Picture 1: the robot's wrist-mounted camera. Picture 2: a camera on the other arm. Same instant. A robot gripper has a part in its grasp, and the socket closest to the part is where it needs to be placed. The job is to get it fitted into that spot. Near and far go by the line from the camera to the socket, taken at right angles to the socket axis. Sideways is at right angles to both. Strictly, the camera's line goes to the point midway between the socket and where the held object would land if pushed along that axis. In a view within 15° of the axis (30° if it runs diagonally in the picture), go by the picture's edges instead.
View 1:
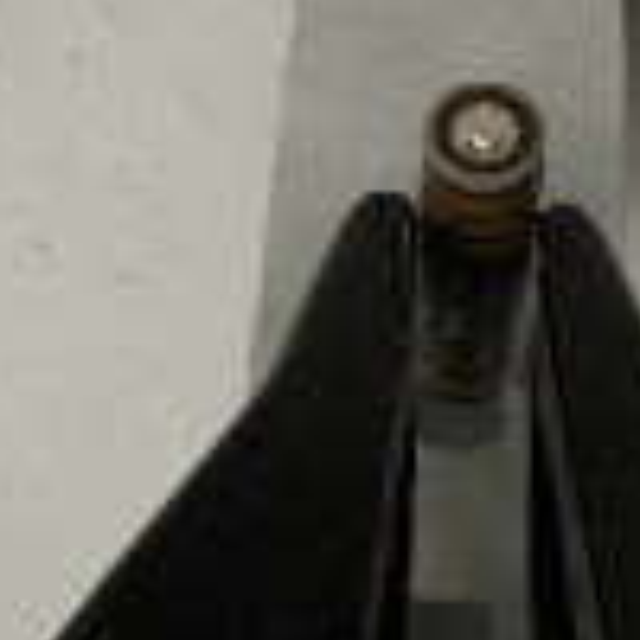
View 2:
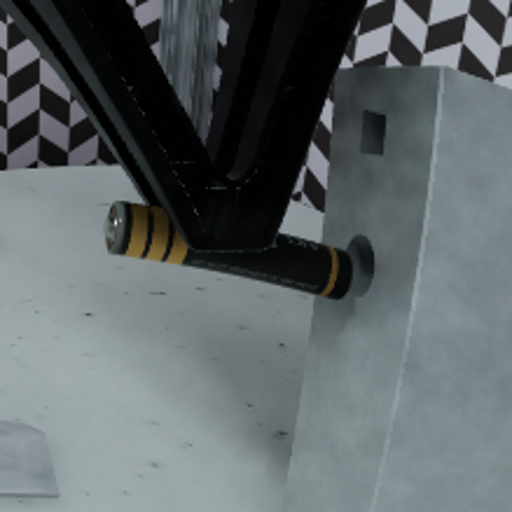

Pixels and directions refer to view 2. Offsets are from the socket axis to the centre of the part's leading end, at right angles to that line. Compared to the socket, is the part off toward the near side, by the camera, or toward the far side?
Toward the far side, 1 mm.
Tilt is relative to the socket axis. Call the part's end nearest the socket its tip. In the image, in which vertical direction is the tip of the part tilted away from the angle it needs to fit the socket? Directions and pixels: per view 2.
Down
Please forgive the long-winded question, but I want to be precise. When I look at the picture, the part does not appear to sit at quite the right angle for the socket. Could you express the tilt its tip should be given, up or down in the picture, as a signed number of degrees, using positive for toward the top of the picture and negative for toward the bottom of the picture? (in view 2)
+5°
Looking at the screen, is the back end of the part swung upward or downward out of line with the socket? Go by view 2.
upward
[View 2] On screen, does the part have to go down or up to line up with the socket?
Up
